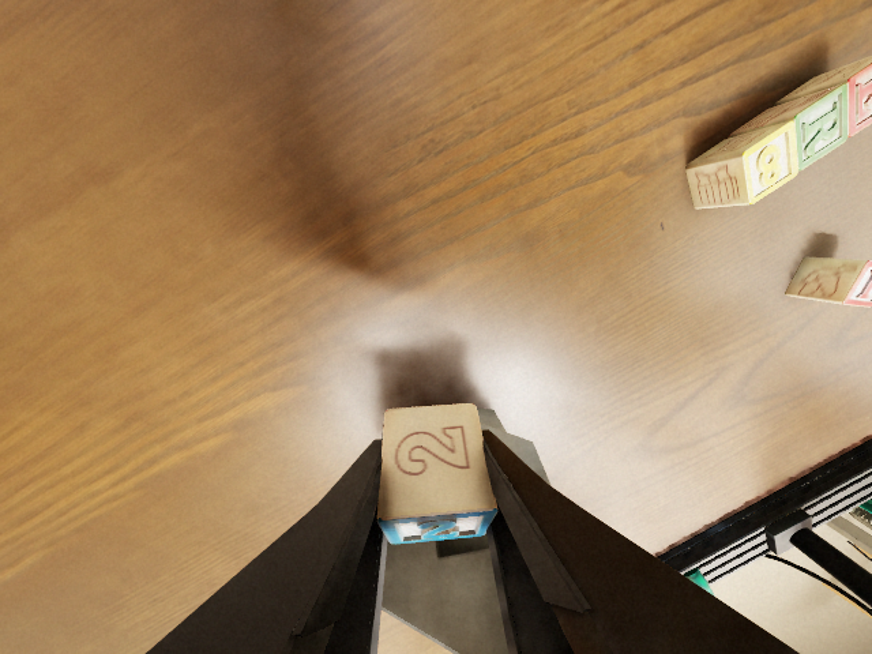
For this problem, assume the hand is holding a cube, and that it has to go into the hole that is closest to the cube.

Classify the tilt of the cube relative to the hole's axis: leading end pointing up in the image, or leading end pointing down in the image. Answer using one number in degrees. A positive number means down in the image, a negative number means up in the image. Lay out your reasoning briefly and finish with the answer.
Leading end at (434, 487)
20 mm back along its center line: (434, 465)
If it were straight, that would be at (435, 465)
The difference has a component of 0.5 px down in the image
At about 3.44 px/mm, that's 0.5 / 3.44 = 0.1 mm
Its rear end leans asin(0.1 / 20) = 0° that way
So: 0
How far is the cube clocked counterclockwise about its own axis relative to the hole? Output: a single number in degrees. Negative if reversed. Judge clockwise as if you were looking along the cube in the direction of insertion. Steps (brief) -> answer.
Across its leading end, its midline runs from (392, 491) to (475, 484)
Matched to the hole, that would run from (392, 494) to (475, 481)
So it's rolled about 4° clockwise
So: -4
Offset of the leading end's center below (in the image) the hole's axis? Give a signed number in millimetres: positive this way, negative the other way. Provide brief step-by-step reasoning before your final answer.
Leading end at (434, 487), hole at (466, 506)
Gap along the axis ≈ 34.1 mm
Pushed straight in, it lands at (434, 514)
Its miss has a component of 7.7 px down in the image
Scale that way ≈ 2.65 px/mm
Offset = 7.7 / 2.65 = 2.9 mm
So: 2.9
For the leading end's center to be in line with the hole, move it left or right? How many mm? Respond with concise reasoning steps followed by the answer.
Leading end at (434, 487), hole at (466, 506)
Gap along the axis ≈ 34.1 mm
Pushed straight in, it lands at (434, 514)
Its miss has a component of 32.8 px left
Scale that way ≈ 2.25 px/mm
Offset = 32.8 / 2.25 = 14.6 mm
So: right, 14.6 mm
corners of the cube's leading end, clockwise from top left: (394, 448), (469, 443), (484, 536), (390, 545)
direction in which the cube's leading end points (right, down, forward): [0.00, 0.74, 0.68]
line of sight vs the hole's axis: 15 degrees
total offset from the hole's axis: 14.9 mm
